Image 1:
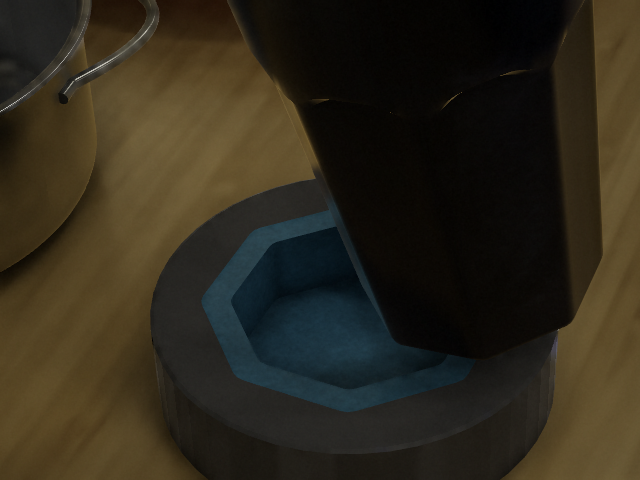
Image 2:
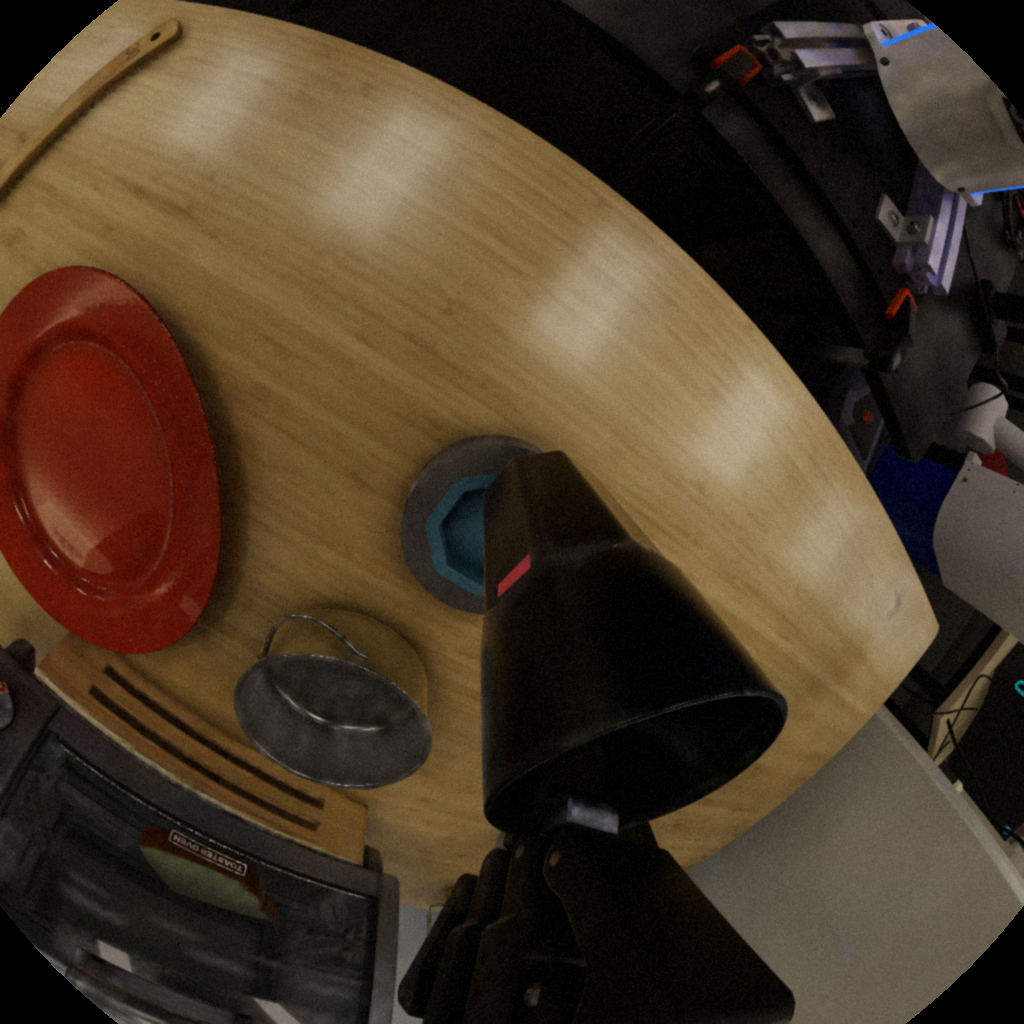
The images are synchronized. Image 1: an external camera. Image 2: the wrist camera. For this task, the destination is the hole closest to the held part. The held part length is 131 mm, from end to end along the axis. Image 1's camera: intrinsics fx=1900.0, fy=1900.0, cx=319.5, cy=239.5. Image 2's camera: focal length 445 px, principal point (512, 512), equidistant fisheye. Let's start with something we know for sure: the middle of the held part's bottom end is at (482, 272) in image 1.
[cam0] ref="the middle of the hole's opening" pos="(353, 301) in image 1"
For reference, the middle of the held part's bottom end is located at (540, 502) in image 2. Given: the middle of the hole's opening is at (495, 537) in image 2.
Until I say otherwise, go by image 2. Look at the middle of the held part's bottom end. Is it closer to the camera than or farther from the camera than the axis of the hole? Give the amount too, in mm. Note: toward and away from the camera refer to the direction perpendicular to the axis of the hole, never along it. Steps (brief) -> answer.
Image 2: leading end at (540, 502), hole at (495, 537)
Image 1: leading end at (482, 272), hole at (353, 301)
Let g be the gap along the axis, d the offset away from image 2's camera, and s the offset to the right in image 2
s ≈ 26.0 mm
In image 2 it looks -10.7 mm out along the axis: 0.43 g + 0.9 d - 0.12 s = -10.7
In image 1 it looks 5.4 mm out along the axis: 0.73 g - 0.34 d - 0.59 s = 5.4
Solving: g = 20.0 mm, d = -18.0 mm
So: 18.0 mm closer
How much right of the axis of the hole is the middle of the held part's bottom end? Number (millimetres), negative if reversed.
26.0
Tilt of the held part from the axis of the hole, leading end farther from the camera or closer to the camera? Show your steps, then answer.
If it were straight, the held part would be seen about 23° from end-on
It's seen about 33° from end-on
Its tail end leans 33 - 23 = 10° farther from the camera, so its leading end points closer to the camera
So: closer
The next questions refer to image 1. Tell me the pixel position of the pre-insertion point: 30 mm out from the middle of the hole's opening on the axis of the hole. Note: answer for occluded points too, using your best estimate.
(350, 202)
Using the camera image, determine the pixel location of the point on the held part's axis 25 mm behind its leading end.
(463, 191)
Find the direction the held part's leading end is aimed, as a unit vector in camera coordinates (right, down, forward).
[0.21, 0.70, 0.68]
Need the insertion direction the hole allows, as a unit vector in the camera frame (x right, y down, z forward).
[0.04, 0.76, 0.65]
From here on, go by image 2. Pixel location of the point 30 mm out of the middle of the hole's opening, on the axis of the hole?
(501, 565)
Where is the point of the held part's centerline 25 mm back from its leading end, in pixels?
(553, 534)
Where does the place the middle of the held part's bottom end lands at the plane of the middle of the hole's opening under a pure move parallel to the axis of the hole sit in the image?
(533, 488)
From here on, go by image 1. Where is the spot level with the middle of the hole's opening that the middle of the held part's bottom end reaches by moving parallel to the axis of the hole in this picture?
(480, 337)
